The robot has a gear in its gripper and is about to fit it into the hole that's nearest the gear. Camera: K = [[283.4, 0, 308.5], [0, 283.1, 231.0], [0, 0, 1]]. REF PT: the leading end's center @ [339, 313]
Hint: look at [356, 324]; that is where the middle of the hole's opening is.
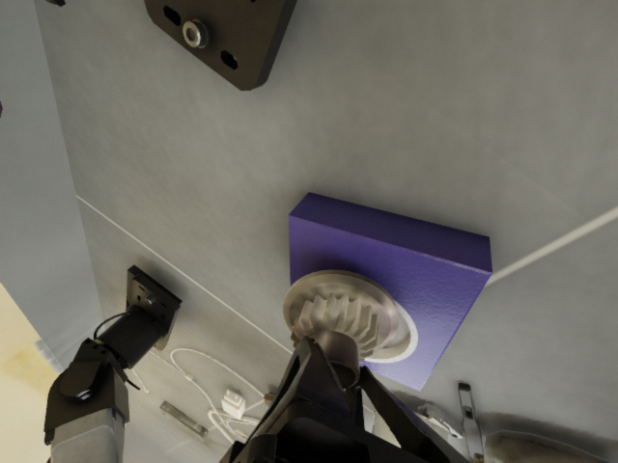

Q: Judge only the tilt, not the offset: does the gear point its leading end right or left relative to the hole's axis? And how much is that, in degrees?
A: 12° left
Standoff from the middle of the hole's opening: 13.2 mm
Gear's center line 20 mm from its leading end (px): [336, 337]

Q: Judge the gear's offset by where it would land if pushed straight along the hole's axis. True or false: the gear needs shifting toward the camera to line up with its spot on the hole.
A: False

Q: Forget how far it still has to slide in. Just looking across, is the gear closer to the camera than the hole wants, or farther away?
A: closer
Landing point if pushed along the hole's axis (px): [345, 299]
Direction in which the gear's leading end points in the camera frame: [0.19, -0.54, 0.82]

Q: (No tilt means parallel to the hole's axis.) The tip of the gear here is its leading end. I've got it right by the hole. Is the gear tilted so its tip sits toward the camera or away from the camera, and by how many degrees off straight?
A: Tip away from the camera, 6°

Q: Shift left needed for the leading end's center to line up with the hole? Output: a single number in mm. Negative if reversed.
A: -14.6

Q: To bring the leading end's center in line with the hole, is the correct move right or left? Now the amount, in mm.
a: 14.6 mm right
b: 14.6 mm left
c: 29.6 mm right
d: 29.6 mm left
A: a
